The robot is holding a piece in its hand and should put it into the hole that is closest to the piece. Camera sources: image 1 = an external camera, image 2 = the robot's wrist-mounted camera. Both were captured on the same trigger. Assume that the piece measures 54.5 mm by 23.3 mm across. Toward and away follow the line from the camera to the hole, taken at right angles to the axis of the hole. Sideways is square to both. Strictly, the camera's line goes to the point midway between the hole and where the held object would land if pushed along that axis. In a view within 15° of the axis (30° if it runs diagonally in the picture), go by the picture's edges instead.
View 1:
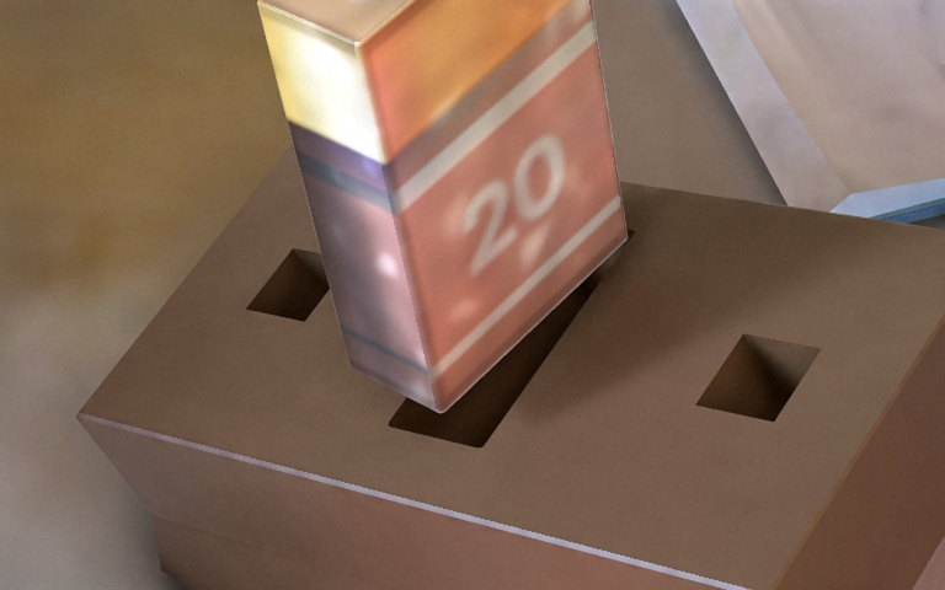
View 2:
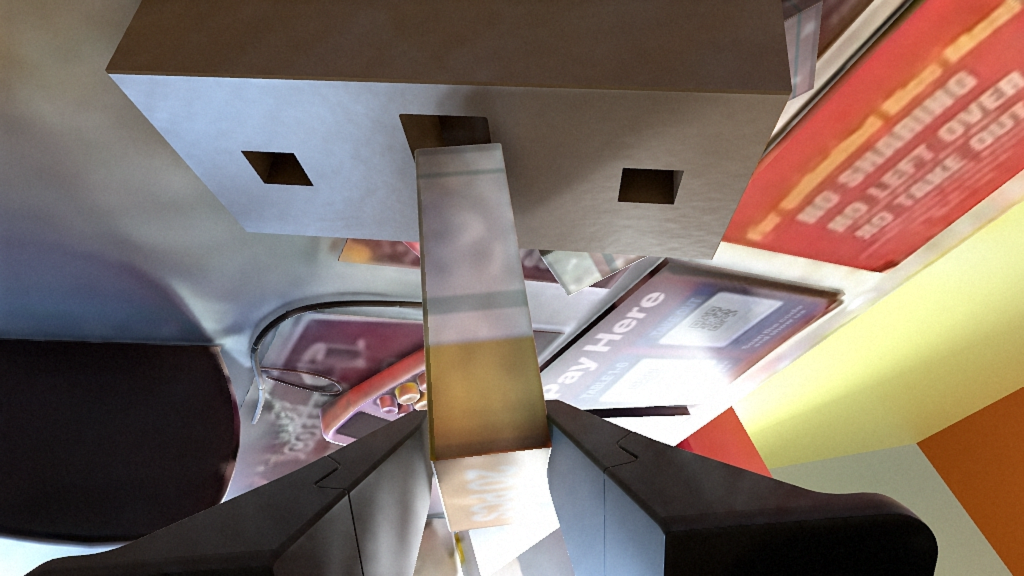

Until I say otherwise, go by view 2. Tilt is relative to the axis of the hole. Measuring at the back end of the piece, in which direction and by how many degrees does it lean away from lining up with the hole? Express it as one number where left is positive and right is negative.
-11°

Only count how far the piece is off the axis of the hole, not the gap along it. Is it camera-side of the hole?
No.

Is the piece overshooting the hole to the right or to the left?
right

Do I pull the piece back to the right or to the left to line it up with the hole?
left

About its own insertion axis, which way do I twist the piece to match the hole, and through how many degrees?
Counterclockwise, through 5 degrees.

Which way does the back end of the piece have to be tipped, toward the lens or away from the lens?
Away from the lens

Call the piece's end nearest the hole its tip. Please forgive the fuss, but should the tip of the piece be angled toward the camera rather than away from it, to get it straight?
Yes
